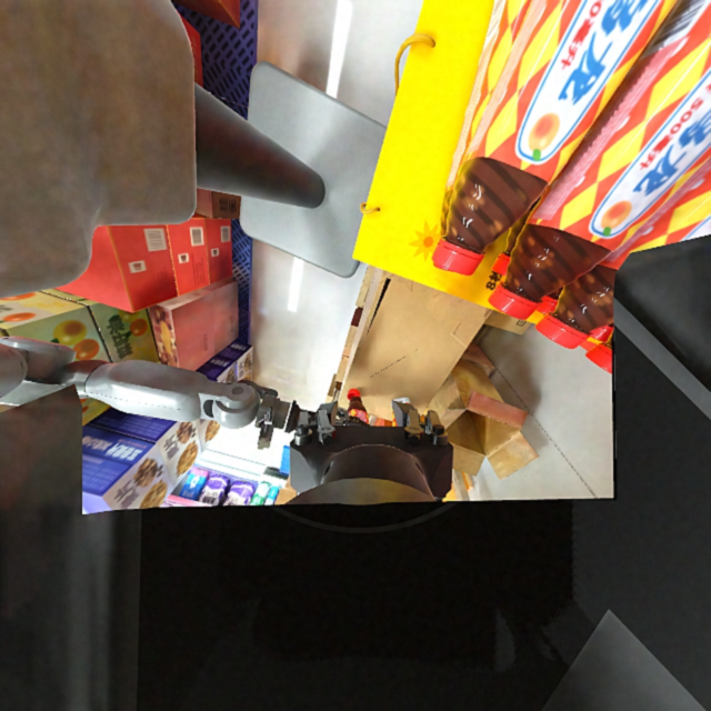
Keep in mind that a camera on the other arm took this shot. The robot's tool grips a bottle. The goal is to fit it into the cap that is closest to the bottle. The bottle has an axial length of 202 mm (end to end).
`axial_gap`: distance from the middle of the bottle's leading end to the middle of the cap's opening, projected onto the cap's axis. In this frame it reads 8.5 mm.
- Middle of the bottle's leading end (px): [355, 400]
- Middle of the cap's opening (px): [353, 397]
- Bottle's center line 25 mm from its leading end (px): [356, 406]
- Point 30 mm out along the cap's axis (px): [352, 404]
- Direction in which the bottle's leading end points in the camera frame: [-0.04, -0.56, 0.83]
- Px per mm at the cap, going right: 0.3
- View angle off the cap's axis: 43.6°
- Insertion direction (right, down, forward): [0.11, -0.53, 0.84]
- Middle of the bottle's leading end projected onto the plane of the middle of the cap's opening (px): [356, 398]
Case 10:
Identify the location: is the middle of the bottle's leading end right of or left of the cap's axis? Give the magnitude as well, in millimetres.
Hard to tell from this view: somewhere between 1.0 mm left and 13.0 mm right. A closer look or another angle would help.
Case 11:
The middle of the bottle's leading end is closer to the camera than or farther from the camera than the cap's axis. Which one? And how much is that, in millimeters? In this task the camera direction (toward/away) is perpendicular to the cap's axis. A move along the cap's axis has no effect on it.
Hard to tell from this view: somewhere between 11.0 mm closer and 8.0 mm farther. I'd look again from closer, or from another side.
